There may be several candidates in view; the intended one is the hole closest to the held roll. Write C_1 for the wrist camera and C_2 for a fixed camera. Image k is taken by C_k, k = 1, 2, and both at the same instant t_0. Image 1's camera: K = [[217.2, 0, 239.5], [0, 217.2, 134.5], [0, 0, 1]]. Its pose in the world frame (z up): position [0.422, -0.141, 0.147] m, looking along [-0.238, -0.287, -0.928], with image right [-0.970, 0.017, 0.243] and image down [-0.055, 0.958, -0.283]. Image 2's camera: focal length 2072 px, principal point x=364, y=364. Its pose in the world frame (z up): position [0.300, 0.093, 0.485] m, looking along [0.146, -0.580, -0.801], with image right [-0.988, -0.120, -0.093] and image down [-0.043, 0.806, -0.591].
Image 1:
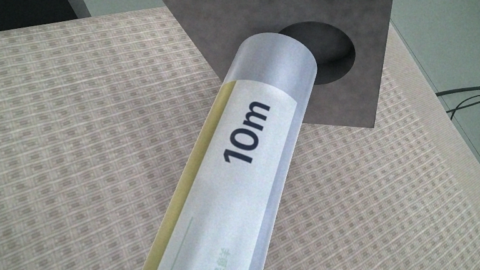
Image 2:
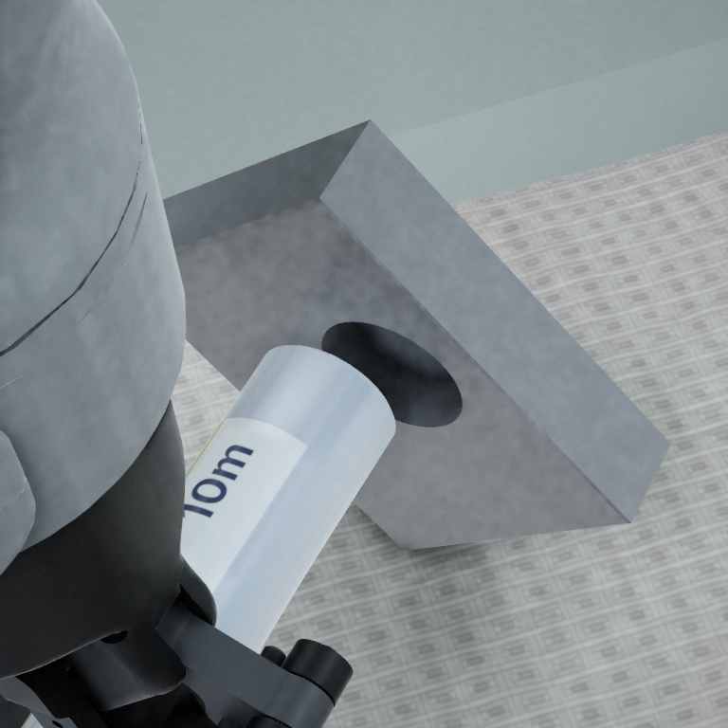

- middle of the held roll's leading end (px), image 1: x=276, y=64
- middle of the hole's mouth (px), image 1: x=309, y=58
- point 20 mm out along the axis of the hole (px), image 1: x=299, y=92
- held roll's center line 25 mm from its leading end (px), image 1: x=260, y=109
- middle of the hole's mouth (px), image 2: x=391, y=375
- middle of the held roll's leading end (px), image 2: x=331, y=392
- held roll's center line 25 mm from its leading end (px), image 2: x=282, y=468
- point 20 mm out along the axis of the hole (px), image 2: x=354, y=436
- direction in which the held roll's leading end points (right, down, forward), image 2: [0.47, -0.74, 0.49]
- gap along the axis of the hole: 8.0 mm
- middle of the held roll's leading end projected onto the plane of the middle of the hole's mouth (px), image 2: x=345, y=368
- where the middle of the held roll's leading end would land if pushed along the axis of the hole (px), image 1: x=280, y=52
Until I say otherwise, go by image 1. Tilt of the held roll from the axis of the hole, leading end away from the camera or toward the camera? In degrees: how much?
0°
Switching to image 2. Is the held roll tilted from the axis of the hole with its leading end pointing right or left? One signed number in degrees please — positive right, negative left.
+1
